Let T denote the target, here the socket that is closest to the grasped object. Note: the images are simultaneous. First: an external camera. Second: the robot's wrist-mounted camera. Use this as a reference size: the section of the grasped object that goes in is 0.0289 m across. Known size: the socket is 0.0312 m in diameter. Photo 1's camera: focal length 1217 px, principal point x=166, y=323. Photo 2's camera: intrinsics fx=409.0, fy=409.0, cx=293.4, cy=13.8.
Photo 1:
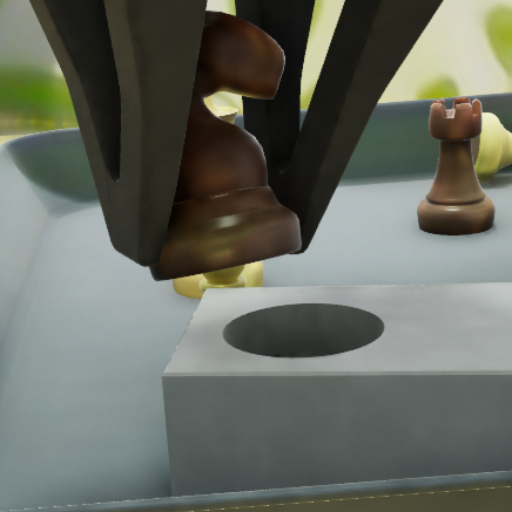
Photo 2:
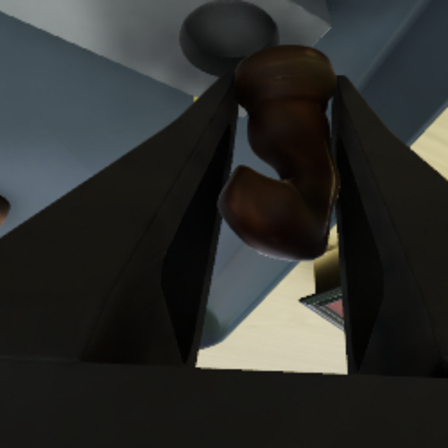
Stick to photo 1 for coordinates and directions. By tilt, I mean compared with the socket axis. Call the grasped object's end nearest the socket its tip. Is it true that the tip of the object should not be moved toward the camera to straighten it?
Yes
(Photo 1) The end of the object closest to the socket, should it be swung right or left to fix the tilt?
It should be swung left.
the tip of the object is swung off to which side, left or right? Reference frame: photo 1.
right
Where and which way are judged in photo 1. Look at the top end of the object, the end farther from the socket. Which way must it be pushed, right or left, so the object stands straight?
Right
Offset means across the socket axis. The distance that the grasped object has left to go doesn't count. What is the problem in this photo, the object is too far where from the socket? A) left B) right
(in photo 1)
A
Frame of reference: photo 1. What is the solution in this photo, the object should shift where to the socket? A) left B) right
B
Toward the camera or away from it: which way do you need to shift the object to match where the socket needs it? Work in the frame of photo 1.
Away
